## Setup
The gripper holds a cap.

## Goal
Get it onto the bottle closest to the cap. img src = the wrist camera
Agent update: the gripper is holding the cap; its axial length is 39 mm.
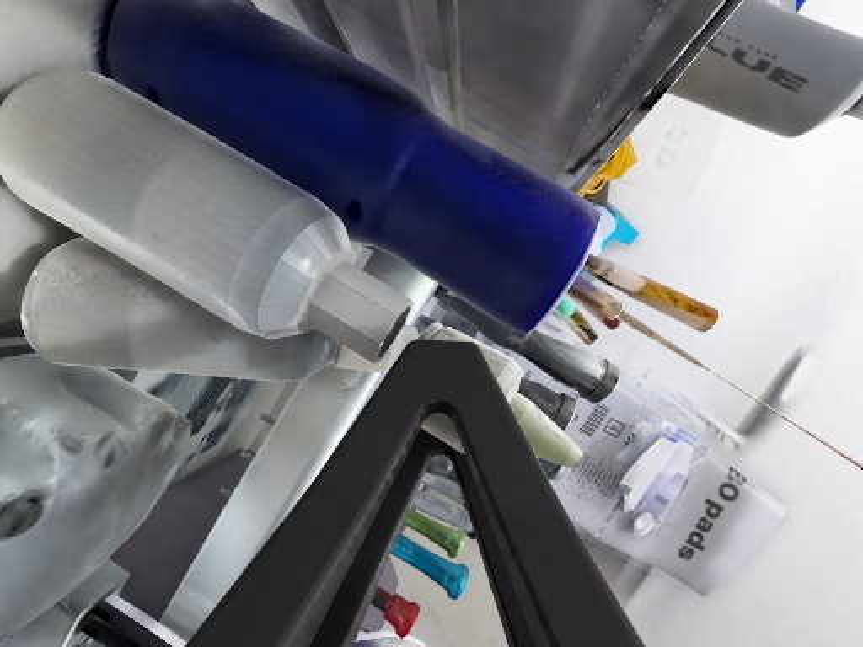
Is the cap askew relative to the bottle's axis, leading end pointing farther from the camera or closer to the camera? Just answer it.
Farther
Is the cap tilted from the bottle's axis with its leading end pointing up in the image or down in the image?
Down
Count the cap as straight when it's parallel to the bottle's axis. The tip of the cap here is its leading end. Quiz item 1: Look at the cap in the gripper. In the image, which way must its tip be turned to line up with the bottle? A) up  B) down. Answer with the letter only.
A
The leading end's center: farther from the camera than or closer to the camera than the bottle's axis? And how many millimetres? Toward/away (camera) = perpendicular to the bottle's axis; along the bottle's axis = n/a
Hard to tell from this view: somewhere between 10 mm closer and 2 mm farther. I'd look again from closer, or from another side.
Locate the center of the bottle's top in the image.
(394, 332)
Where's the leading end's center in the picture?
(417, 366)
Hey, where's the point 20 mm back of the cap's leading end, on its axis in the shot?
(494, 408)
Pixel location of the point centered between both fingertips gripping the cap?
(443, 370)
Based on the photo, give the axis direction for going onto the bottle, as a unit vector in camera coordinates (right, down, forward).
[-0.86, -0.51, 0.07]
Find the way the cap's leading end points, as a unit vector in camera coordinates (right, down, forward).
[-0.85, -0.43, 0.31]
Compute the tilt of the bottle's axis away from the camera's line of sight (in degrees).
82
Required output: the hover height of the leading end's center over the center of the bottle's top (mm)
9
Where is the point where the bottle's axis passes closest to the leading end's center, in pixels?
(426, 351)
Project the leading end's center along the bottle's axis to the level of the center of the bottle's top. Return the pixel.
(385, 346)
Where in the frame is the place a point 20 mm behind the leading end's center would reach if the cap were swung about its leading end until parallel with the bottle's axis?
(492, 411)
